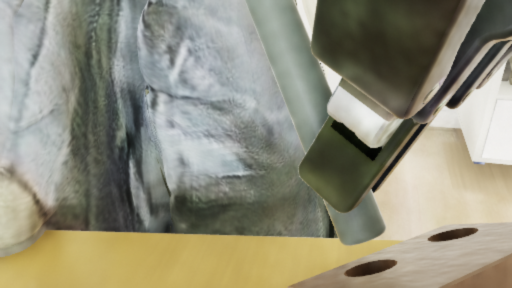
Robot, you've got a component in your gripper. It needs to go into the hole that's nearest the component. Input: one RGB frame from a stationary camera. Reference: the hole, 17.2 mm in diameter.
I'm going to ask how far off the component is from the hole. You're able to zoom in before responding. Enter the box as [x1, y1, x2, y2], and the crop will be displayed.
[210, 18, 480, 288]
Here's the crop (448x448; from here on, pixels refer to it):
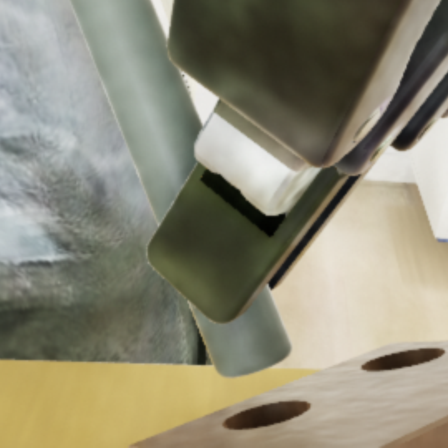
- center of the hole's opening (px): (266, 414)
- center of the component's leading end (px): (256, 365)
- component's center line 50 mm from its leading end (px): (163, 134)
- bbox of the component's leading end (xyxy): [219, 350, 294, 380]
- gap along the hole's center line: 9 mm
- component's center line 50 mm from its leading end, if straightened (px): (184, 127)
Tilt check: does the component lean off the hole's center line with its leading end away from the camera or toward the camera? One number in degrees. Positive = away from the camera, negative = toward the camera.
2
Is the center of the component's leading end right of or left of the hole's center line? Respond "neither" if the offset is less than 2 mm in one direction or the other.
neither
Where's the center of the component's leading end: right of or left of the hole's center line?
right
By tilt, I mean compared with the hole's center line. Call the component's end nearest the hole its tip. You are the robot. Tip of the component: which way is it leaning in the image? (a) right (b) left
a
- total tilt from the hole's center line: 5 deg
